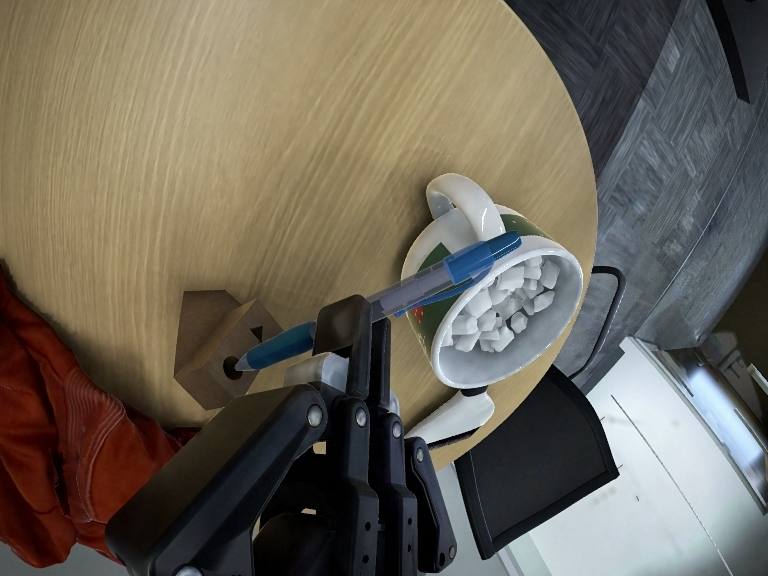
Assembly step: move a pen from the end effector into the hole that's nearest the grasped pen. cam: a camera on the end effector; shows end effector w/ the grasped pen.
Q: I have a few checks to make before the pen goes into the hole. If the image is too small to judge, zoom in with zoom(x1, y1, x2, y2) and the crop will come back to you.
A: zoom(190, 330, 290, 430)
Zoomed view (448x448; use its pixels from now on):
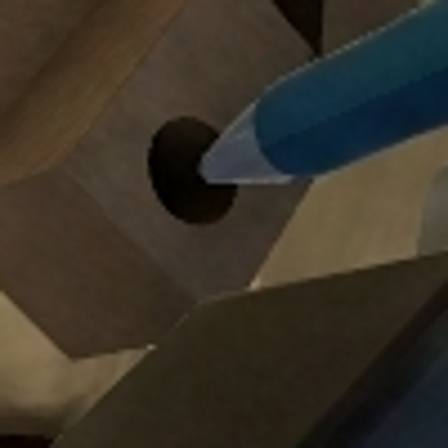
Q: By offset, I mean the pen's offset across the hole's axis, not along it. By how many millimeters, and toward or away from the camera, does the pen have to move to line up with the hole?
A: 4.3 mm away from the camera.
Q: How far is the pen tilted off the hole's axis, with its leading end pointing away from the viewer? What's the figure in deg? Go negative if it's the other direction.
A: -4
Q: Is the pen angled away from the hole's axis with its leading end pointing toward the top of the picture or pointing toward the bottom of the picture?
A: down
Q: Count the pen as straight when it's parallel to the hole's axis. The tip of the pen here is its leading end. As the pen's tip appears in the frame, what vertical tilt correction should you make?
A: Tip tilted up
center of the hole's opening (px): (193, 171)
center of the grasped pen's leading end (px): (203, 172)
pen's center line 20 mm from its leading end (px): (323, 119)
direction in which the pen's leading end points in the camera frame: [-0.85, 0.40, 0.34]
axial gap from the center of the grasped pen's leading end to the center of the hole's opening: 7.2 mm
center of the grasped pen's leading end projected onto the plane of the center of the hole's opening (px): (166, 184)
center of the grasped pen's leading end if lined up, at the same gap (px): (230, 159)
